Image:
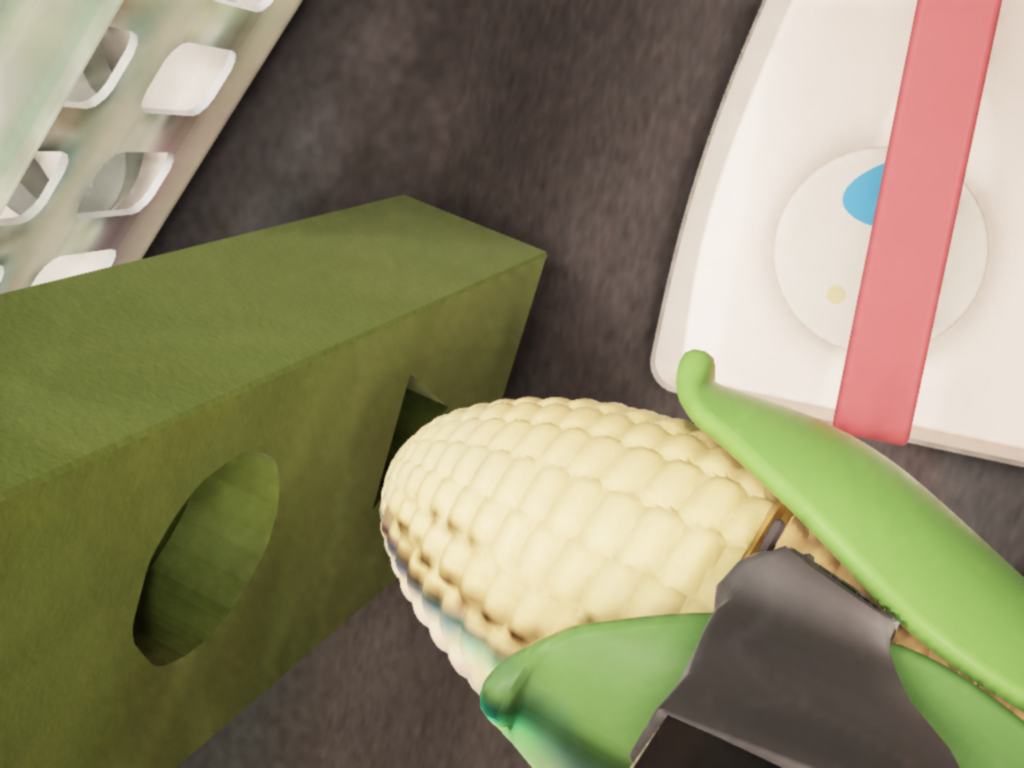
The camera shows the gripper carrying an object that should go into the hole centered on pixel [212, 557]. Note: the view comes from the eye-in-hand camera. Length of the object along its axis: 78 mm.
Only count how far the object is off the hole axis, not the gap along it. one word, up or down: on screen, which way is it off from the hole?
up
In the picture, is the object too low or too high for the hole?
It's too high in the picture.
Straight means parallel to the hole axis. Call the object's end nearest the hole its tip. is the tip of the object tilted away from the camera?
yes
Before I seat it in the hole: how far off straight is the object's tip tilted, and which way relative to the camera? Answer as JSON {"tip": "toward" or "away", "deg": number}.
{"tip": "away", "deg": 3}
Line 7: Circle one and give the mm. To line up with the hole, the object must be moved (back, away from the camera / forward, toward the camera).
Back, away from the camera, 16 mm
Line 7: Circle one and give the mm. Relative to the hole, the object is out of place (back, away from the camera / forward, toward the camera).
Forward, toward the camera, 16 mm
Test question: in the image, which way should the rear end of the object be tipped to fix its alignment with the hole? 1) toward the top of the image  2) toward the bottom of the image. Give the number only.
1
